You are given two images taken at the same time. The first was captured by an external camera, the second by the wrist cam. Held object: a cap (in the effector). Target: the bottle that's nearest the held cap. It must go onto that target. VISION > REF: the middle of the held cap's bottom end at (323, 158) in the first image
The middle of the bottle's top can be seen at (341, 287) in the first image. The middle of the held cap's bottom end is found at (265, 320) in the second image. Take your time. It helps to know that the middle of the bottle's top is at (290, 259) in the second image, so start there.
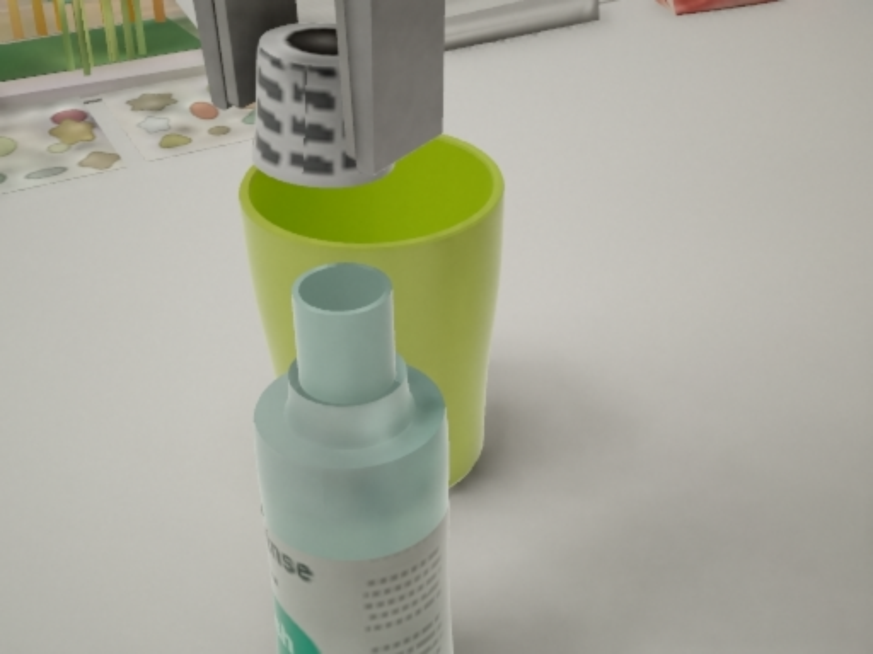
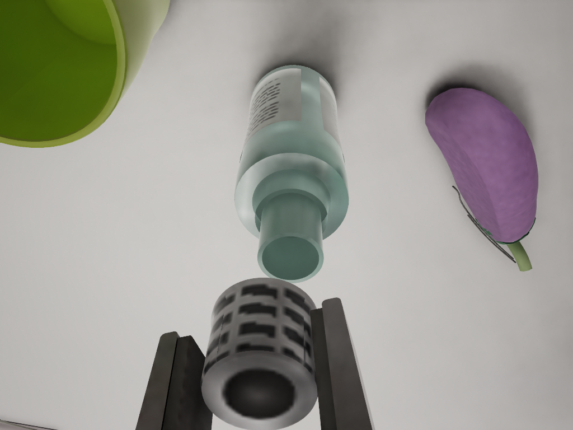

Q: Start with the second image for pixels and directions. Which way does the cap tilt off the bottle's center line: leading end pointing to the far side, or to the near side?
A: Far side
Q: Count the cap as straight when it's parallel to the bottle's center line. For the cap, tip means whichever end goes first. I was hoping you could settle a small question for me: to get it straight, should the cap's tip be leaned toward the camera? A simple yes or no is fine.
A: Yes
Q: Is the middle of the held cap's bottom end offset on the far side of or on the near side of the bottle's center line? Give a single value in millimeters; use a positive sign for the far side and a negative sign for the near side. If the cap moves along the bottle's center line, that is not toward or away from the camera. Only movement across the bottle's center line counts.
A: -1
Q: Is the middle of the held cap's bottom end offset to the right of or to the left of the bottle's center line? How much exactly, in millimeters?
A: Left, 6 mm
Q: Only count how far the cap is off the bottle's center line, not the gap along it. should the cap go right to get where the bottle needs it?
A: yes
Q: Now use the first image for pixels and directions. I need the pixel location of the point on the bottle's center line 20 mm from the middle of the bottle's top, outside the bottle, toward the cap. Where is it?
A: (336, 198)
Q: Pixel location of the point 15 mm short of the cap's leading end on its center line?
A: (325, 84)
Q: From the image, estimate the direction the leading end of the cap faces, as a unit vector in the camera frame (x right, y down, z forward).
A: [-0.07, 0.87, 0.50]
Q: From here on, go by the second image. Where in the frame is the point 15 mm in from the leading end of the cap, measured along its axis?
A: (261, 365)
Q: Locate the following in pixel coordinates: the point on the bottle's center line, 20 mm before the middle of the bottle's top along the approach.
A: (289, 308)
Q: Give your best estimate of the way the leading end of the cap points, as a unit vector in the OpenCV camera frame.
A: [0.02, -0.49, 0.87]
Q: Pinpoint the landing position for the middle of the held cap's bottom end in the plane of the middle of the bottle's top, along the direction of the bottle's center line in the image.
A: (269, 255)
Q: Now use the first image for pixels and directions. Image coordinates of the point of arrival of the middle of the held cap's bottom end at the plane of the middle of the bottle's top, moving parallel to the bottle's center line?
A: (331, 273)
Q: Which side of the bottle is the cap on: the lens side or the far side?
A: the far side
